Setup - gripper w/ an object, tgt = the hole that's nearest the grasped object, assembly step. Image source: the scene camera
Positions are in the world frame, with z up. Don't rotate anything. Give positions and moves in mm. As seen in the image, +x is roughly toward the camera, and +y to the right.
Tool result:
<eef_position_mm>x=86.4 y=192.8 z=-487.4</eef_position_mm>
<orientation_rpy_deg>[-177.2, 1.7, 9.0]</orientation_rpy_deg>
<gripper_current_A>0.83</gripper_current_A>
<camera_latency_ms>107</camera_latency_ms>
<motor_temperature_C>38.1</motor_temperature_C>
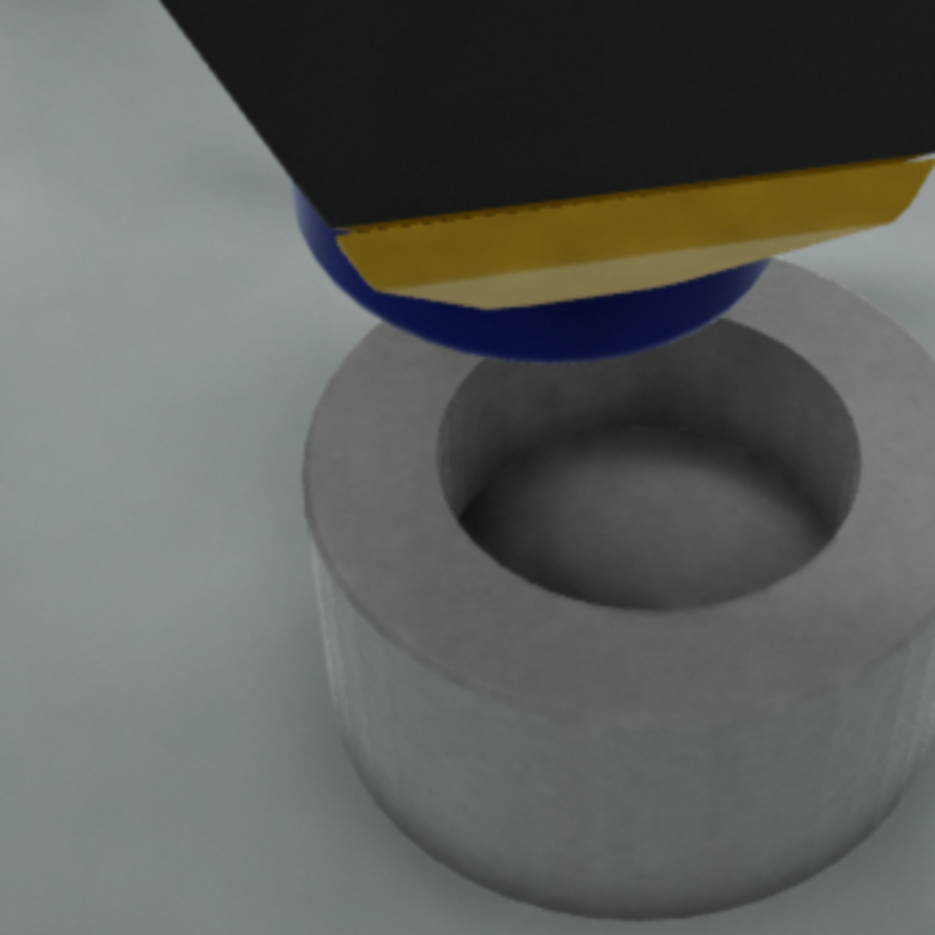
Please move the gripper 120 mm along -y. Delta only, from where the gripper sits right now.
x=0.0 y=-120.0 z=0.0
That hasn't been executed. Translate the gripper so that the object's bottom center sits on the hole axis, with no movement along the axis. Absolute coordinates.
x=84.5 y=203.9 z=-487.4
